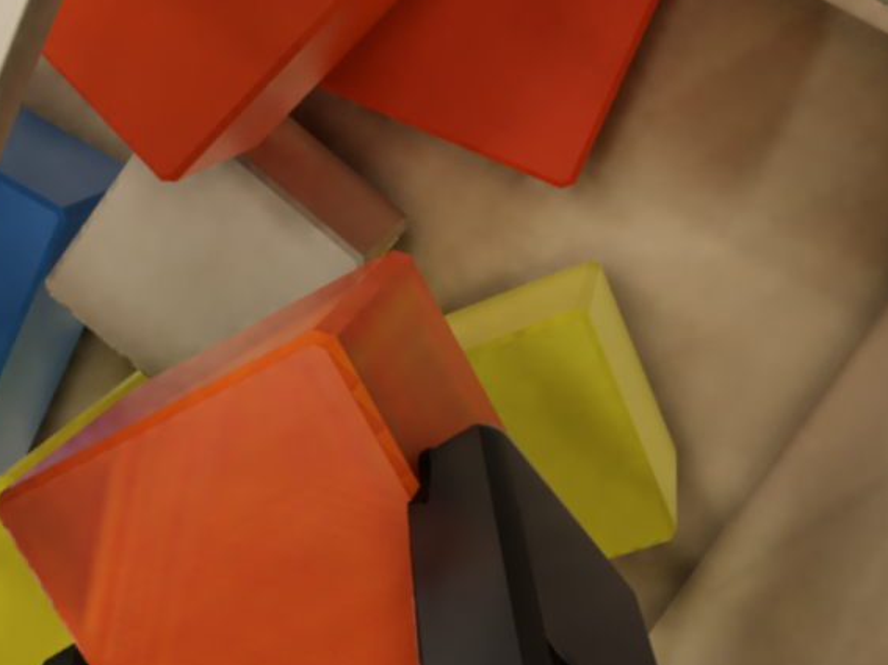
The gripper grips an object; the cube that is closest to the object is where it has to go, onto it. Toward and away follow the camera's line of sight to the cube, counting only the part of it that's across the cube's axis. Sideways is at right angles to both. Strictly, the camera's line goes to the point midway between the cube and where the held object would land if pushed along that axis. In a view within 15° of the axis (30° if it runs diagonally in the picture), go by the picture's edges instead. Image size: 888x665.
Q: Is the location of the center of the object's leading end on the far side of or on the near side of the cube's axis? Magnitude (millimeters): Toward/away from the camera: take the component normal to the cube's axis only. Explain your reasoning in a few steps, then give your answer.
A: Leading end at (342, 461), cube at (511, 466)
Gap along the axis ≈ 39.6 mm
Pushed straight on, it lands at (420, 343)
Its miss has a component of 73.4 px to the near side
Scale that way ≈ 8.32 px/mm
Offset = 73.4 / 8.32 = 8.8 mm
Answer: near side, 8.8 mm
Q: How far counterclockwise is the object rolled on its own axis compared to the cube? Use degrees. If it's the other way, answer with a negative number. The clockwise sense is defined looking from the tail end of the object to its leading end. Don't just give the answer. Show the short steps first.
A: Across its leading end, its midline runs from (261, 318) to (421, 599)
Matched to the cube, that would run from (274, 312) to (407, 604)
So it's rolled about 6° counterclockwise
Answer: 6
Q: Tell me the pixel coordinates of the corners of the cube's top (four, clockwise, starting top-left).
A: (346, 394), (585, 305), (681, 540), (444, 612)
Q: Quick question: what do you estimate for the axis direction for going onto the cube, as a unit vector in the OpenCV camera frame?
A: [0.27, -0.30, 0.92]
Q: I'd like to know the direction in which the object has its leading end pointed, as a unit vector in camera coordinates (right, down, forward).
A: [0.26, -0.29, 0.92]
